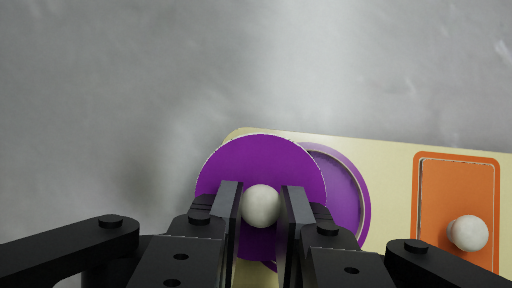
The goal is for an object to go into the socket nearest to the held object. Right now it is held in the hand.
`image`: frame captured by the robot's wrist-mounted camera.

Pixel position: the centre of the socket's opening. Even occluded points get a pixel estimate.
[306, 209]
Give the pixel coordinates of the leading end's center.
[260, 196]
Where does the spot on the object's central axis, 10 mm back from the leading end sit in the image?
[260, 205]
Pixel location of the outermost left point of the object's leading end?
[195, 193]
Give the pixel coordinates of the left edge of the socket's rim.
[246, 210]
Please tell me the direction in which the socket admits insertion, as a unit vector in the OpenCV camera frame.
[-0.18, 0.11, 0.98]
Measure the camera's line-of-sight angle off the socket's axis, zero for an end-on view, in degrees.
16
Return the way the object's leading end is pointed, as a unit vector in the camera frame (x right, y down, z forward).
[0.00, -0.16, 0.99]
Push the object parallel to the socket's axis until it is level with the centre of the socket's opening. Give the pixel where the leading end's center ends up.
[253, 196]
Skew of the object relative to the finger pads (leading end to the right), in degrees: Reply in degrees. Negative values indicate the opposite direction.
-1
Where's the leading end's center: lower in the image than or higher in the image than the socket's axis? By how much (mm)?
4.8 mm higher
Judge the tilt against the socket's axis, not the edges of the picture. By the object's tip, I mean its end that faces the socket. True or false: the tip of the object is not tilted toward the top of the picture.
False
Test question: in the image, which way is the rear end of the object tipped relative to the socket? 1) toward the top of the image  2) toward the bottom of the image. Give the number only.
2
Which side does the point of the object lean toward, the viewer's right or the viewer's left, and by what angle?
The viewer's right, 10°
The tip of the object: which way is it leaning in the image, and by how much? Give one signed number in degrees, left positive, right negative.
-10°
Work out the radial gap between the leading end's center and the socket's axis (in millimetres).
20.1
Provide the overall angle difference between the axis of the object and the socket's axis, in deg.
18
